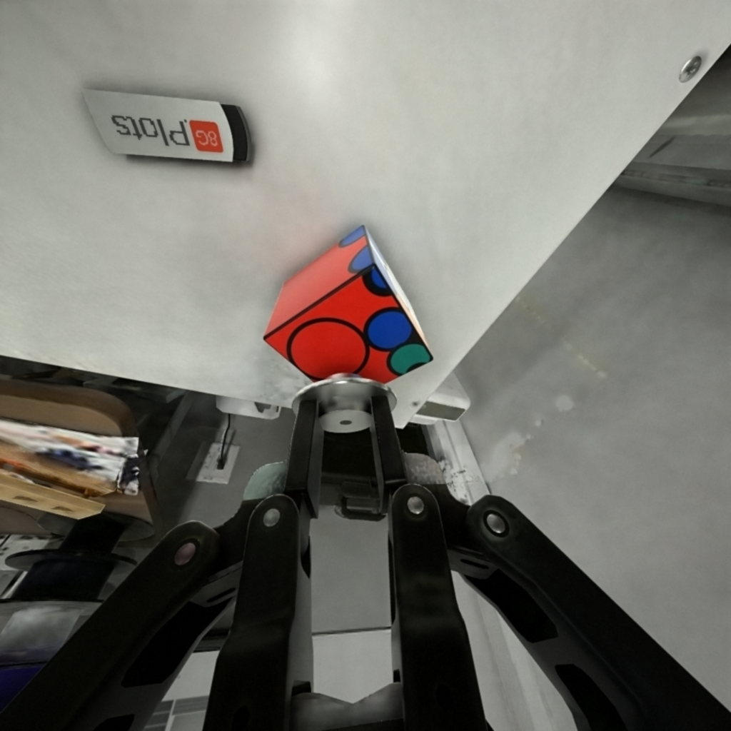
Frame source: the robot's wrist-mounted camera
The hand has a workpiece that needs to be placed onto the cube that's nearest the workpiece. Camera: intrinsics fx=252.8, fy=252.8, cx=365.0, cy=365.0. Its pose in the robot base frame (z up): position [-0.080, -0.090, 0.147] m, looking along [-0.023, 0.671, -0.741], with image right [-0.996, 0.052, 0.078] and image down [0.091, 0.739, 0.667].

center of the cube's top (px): (354, 351)
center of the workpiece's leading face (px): (344, 384)
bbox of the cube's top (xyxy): [260, 263, 435, 406]
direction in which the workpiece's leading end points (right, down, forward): [-0.08, -0.83, 0.56]
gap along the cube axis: 9.9 mm
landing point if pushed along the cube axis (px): (344, 369)
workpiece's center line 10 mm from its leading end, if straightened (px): (344, 401)
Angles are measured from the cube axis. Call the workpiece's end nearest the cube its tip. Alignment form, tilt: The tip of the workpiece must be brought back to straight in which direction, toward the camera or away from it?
The tip must be brought back 14° away from the camera.
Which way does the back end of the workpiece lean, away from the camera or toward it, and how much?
Away from the camera, 14 degrees.
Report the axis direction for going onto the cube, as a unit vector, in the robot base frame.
[0.00, 0.00, -1.00]
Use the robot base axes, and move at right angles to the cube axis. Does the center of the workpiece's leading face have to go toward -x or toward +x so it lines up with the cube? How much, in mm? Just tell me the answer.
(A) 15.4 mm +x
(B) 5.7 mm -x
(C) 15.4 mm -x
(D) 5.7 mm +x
B
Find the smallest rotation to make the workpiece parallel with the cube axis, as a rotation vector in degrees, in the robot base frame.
[14, -1, 0]
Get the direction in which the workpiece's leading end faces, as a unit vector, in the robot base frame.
[-0.01, -0.24, -0.97]
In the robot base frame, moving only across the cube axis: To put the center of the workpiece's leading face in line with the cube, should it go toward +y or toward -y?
-y
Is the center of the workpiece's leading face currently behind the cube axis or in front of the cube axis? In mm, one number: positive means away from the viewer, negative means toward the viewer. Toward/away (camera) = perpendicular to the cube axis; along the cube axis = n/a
11.0
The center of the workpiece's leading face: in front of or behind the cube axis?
behind
